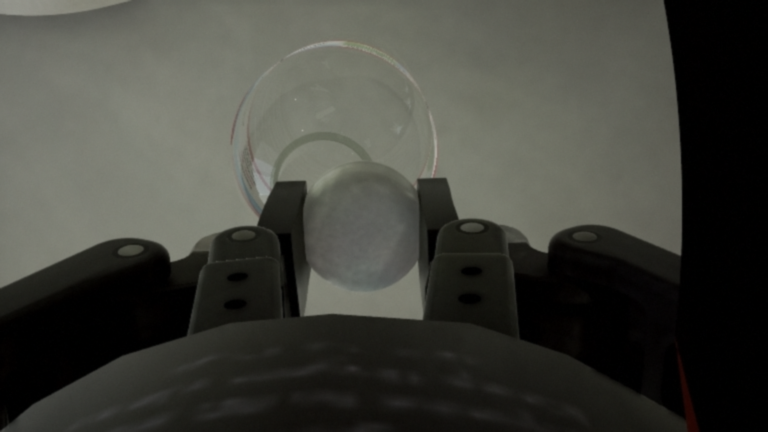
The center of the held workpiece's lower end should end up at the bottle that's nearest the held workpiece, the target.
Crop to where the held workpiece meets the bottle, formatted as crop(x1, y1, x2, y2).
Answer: crop(280, 80, 560, 360)
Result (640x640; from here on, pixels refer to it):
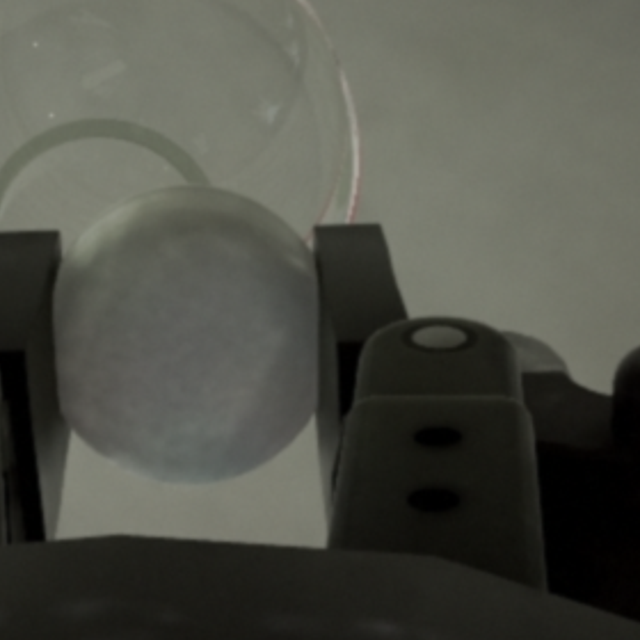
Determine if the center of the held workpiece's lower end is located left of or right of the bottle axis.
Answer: right
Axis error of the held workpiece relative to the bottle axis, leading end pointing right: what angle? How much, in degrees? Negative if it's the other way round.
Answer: 0.2
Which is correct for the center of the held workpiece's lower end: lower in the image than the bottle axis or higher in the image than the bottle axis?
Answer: lower
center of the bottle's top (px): (95, 264)
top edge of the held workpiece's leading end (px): (188, 182)
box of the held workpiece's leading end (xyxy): [49, 182, 329, 452]
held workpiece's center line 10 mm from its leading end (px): (187, 349)
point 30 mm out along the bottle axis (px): (72, 343)
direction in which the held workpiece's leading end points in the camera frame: [0.00, -0.28, 0.96]
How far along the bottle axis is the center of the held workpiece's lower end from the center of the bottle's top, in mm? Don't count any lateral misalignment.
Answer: Can't tell exactly from nearly end-on: probably 0 to 16 mm. A side view would settle it.
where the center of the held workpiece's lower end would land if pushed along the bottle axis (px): (191, 291)
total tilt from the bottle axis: 1.0°
